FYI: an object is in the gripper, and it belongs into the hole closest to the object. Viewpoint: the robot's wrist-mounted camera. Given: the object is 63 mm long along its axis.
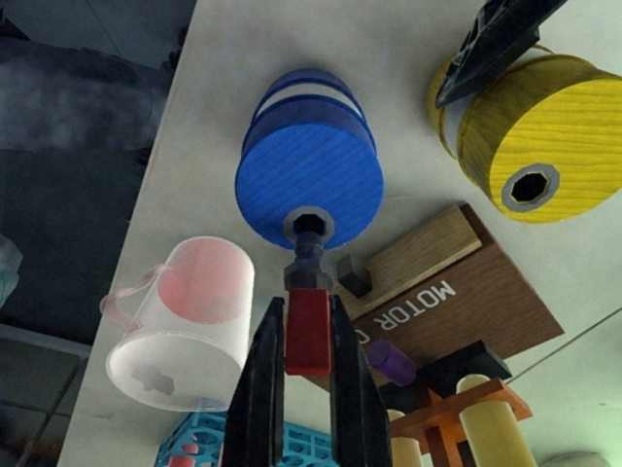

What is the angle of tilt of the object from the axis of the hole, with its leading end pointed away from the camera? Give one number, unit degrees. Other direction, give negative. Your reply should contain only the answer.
-10
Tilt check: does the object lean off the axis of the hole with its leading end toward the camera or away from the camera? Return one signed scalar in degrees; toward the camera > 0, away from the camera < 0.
10
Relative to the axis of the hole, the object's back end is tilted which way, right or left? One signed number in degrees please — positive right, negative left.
-1
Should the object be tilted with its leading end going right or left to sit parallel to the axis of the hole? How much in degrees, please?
Left, 1°
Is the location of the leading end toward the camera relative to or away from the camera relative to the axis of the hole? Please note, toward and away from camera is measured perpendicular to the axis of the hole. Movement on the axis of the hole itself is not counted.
Away
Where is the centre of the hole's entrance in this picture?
[308, 227]
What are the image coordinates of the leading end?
[309, 238]
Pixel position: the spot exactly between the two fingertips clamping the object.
[308, 294]
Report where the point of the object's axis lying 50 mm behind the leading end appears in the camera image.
[308, 348]
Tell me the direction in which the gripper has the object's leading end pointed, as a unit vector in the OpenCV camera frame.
[0.00, -0.72, 0.69]
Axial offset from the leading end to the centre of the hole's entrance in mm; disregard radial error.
2.8 mm
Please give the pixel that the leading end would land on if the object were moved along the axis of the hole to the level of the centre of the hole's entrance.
[309, 234]
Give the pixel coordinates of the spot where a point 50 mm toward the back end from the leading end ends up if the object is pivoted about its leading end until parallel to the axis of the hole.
[309, 333]
